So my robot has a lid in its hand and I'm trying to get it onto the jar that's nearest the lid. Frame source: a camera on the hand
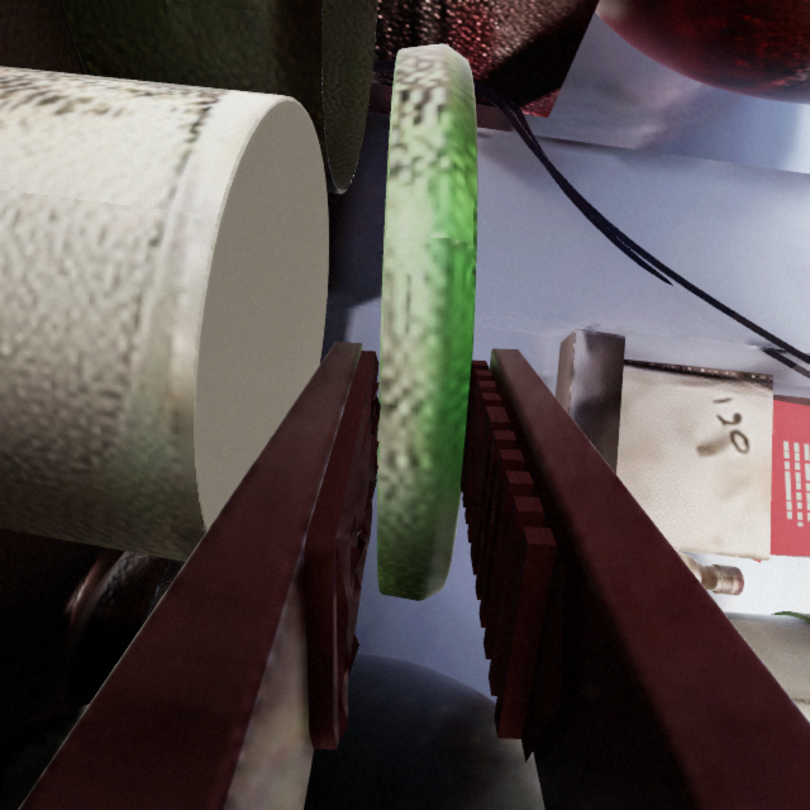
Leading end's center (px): (391, 338)
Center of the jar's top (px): (285, 345)
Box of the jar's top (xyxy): [193, 96, 329, 571]
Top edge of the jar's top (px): (312, 118)
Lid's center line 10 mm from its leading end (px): (432, 339)
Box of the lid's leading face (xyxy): [376, 47, 400, 592]
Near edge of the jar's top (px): (197, 339)

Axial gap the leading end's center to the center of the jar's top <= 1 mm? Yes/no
No
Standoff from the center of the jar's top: 27.0 mm
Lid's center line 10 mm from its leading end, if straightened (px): (431, 343)

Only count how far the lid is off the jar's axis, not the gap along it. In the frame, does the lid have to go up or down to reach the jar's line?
It has to go down in the frame.

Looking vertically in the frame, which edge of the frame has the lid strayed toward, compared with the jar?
The top edge

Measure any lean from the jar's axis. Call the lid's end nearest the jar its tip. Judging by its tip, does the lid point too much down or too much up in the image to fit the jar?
down

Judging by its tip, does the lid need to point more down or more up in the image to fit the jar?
up

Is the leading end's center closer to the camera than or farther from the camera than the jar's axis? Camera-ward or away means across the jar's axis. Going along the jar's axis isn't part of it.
Closer

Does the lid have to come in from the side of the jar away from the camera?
No

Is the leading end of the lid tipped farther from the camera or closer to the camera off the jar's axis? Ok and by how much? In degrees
Closer, 1.1°

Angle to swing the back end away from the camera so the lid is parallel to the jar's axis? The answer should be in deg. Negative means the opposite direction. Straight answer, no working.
-1.1
